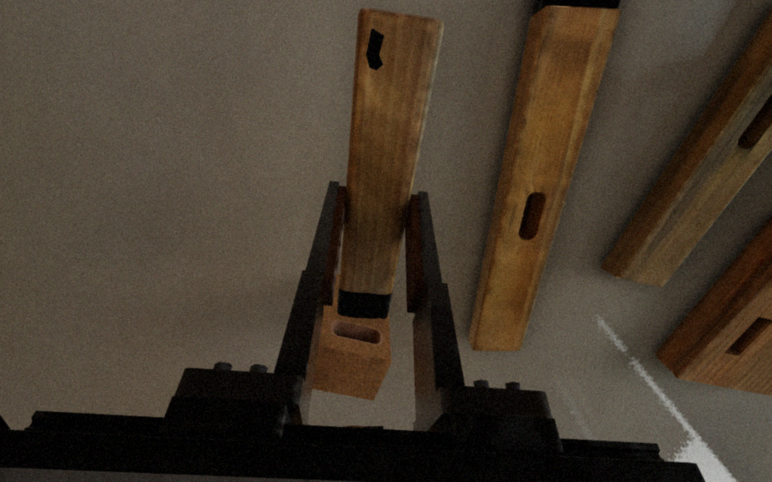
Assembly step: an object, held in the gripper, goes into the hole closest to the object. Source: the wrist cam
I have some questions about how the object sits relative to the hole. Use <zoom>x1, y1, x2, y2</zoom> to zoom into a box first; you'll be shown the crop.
<zoom>200, 130, 500, 430</zoom>
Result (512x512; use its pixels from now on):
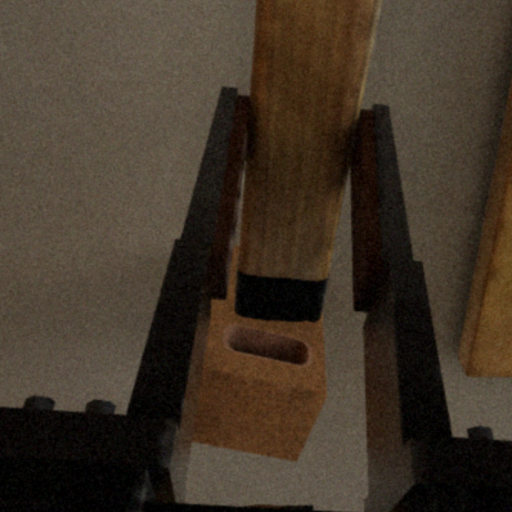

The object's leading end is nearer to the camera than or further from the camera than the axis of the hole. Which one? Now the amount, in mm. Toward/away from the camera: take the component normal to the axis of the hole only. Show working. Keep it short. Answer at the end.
Leading end at (278, 309), hole at (268, 345)
Gap along the axis ≈ 20.3 mm
Pushed straight in, it lands at (260, 357)
Its miss has a component of 14.0 px nearer to the camera
Scale that way ≈ 2.14 px/mm
Offset = 14.0 / 2.14 = 6.5 mm
Answer: 6.5 mm nearer

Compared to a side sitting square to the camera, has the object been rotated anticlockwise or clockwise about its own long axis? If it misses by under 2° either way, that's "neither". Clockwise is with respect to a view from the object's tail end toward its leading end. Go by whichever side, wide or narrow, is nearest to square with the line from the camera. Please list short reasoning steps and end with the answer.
Across its leading end, its midline runs from (234, 306) to (320, 313)
Square to the camera, that would run from (234, 304) to (320, 315)
So it's rolled about 4° anticlockwise
Answer: anticlockwise

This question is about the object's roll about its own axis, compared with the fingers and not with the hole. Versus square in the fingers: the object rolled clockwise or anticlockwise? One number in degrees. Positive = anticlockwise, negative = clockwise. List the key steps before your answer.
Across its leading end, its midline runs from (234, 306) to (320, 313)
Square in the fingers, that would run from (234, 306) to (320, 313)
So it's rolled about 0°
Answer: 0

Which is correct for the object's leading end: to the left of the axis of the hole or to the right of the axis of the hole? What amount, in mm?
1.1 mm left

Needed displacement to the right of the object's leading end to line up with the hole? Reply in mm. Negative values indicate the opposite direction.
+1.1

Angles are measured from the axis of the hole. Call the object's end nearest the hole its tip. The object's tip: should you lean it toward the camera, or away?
toward

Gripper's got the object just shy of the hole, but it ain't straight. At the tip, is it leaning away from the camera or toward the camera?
Away
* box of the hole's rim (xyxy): [227, 326, 308, 364]
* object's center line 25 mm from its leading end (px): (286, 249)
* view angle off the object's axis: 42°
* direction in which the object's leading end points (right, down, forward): [-0.13, 0.80, 0.59]
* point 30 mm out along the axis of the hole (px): (295, 274)
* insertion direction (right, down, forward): [-0.31, 0.84, 0.45]
